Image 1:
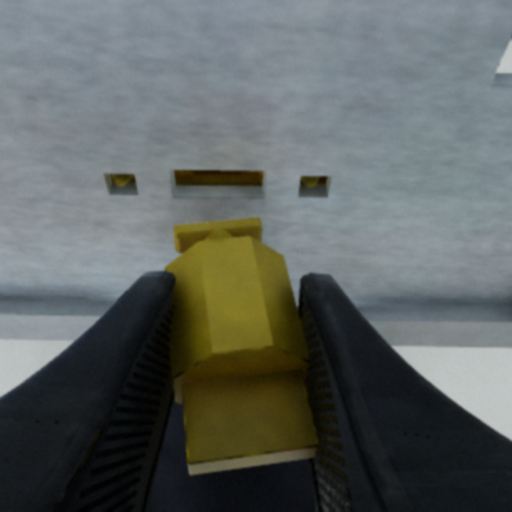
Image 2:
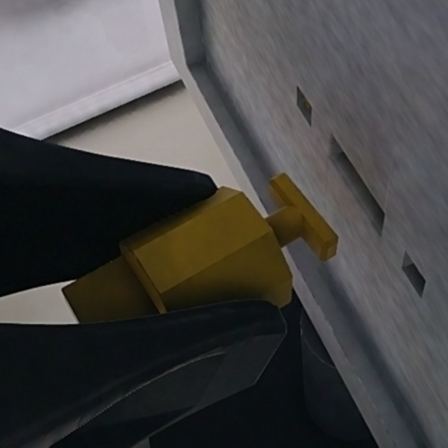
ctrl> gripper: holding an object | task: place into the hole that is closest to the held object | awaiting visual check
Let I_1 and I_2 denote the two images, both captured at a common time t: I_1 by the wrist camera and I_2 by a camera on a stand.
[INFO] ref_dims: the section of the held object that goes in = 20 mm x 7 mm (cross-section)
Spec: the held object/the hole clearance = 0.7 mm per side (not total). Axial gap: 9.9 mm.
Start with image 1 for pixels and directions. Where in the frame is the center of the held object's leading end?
[216, 228]
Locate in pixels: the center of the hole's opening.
[217, 185]
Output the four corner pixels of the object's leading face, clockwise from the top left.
[172, 222], [260, 213], [258, 233], [174, 242]
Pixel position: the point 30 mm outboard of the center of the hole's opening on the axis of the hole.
[211, 292]
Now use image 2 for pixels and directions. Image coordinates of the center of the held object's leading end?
[311, 211]
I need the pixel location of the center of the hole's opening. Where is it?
[354, 183]
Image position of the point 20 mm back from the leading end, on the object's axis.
[230, 257]
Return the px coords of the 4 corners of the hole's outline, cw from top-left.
[330, 133], [382, 212], [378, 235], [328, 157]
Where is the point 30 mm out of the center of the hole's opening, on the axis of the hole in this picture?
[222, 236]
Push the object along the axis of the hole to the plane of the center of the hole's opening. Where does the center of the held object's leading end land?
[353, 194]
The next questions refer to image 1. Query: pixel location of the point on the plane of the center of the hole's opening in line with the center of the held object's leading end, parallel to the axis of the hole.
[218, 196]
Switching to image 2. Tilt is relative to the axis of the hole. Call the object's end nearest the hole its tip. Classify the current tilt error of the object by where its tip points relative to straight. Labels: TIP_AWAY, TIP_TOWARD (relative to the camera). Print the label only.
TIP_AWAY
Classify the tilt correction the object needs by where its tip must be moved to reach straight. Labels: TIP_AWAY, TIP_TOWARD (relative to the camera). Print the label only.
TIP_TOWARD
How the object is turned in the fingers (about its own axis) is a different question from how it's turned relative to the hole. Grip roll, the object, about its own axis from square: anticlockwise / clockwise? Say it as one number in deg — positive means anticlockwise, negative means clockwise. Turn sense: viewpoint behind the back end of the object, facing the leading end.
-1.5
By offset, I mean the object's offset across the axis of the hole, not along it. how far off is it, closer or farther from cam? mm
farther, 3.3 mm
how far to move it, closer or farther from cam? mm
closer, 3.3 mm
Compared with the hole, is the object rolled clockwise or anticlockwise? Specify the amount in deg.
1.2° clockwise
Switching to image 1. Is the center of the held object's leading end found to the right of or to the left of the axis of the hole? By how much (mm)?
0.4 mm right
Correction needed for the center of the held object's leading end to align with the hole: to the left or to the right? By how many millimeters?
0.4 mm left
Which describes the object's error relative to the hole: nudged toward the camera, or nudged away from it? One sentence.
It's nudged away from the camera.
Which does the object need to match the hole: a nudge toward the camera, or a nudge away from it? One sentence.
It needs a nudge toward the camera.
